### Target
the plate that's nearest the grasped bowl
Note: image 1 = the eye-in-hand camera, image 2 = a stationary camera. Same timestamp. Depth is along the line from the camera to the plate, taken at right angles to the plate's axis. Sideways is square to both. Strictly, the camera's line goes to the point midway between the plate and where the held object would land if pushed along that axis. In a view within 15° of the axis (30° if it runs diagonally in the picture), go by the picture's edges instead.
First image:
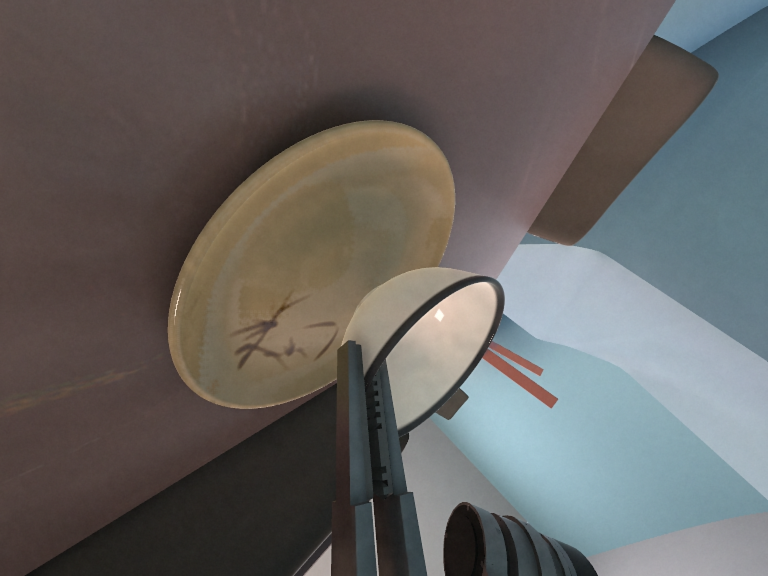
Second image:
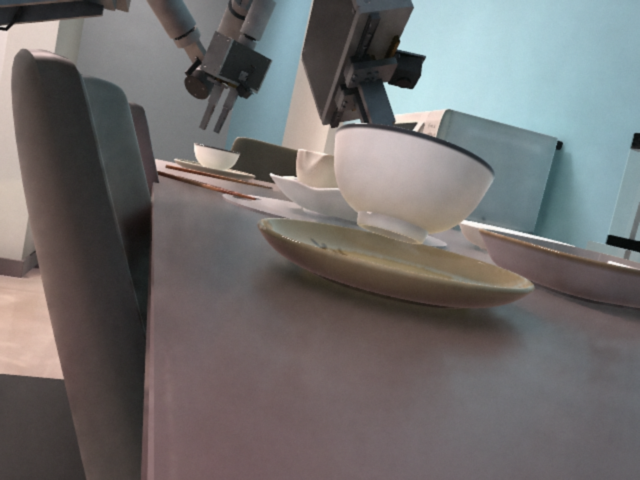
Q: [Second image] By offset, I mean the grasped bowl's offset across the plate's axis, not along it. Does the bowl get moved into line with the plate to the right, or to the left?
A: right
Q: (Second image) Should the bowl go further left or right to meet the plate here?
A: right
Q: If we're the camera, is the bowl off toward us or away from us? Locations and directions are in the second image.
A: toward us
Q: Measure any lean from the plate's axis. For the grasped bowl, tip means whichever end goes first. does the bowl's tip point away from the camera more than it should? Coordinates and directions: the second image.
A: no
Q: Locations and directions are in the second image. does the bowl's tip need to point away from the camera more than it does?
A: yes
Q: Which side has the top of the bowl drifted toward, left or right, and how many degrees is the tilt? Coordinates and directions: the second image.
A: Right, 4°
